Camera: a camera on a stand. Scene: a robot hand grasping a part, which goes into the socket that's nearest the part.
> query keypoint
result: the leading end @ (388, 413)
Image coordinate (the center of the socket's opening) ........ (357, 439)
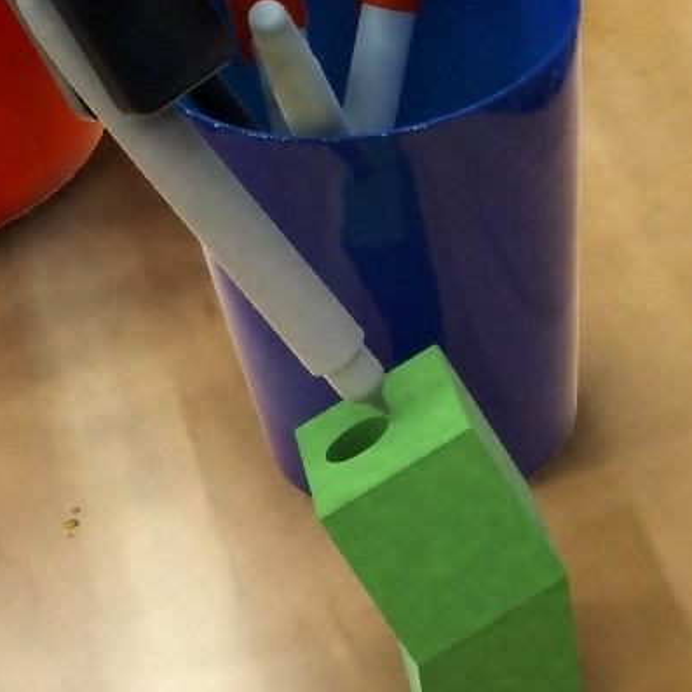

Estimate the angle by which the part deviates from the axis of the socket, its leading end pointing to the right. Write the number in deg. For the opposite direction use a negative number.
6
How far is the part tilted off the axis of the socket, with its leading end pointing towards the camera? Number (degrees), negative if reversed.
-4
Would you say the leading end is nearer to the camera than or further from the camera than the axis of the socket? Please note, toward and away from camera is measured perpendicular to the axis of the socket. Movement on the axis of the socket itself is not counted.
further
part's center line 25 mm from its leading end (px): (303, 310)
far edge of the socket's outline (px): (350, 428)
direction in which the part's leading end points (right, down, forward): [0.56, 0.72, 0.40]
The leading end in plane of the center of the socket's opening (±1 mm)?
yes
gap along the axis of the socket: 0.02 cm
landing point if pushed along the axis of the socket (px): (388, 414)
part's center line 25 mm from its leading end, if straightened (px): (313, 299)
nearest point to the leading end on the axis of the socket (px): (356, 438)
